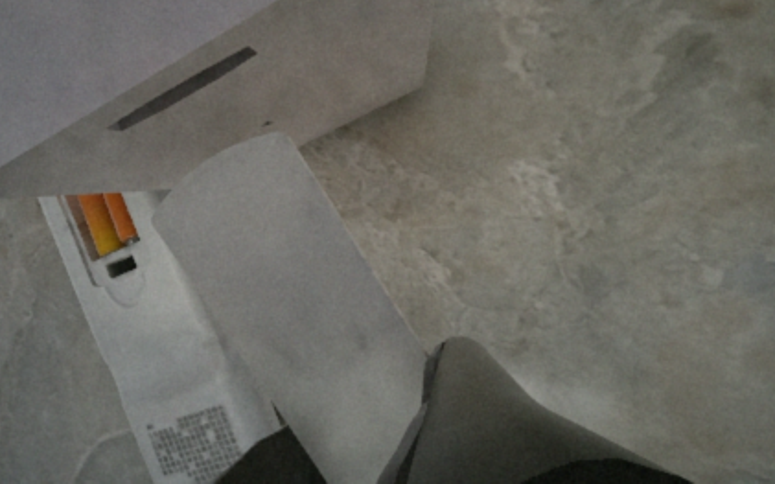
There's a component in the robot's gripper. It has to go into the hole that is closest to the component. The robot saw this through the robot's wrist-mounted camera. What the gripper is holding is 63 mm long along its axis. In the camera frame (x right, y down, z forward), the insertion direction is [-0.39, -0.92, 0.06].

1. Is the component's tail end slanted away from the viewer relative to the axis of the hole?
yes

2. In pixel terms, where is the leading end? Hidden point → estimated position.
[205, 162]

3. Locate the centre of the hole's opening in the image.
[179, 92]

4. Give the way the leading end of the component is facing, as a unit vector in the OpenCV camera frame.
[-0.54, -0.84, -0.06]

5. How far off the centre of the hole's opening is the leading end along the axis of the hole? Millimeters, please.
11.8 mm

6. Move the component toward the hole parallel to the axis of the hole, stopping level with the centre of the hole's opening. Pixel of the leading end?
[175, 88]

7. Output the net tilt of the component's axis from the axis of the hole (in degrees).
12
